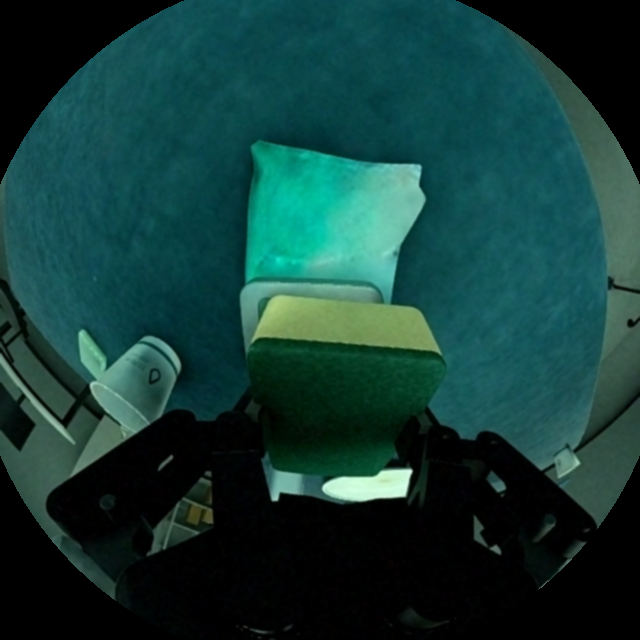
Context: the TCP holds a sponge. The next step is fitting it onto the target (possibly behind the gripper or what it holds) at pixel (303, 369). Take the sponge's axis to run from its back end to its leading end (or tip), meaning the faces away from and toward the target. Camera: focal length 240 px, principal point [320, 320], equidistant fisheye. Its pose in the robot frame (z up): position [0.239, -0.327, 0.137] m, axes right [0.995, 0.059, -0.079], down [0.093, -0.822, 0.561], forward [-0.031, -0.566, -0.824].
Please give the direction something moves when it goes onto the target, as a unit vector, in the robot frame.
[0.00, 0.00, -1.00]
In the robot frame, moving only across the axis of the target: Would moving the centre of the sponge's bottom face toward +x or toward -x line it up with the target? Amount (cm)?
-x, 1.80 cm
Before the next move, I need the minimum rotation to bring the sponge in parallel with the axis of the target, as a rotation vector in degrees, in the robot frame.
[0, -1, 0]
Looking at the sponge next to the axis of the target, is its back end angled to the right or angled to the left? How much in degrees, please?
right, 1°
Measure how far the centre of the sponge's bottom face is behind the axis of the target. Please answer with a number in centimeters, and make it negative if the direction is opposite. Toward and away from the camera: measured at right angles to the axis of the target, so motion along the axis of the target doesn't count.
0.15
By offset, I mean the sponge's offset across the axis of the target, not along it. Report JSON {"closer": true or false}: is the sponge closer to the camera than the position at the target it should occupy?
{"closer": false}
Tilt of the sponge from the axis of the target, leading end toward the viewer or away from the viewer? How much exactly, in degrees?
0°
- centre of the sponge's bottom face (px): [335, 387]
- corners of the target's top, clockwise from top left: [229, 276], [387, 289], [351, 423], [255, 412]
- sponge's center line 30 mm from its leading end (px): [333, 437]
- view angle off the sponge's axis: 50°
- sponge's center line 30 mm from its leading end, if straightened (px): [333, 437]
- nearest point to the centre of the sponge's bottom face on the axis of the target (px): [301, 381]
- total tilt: 1°
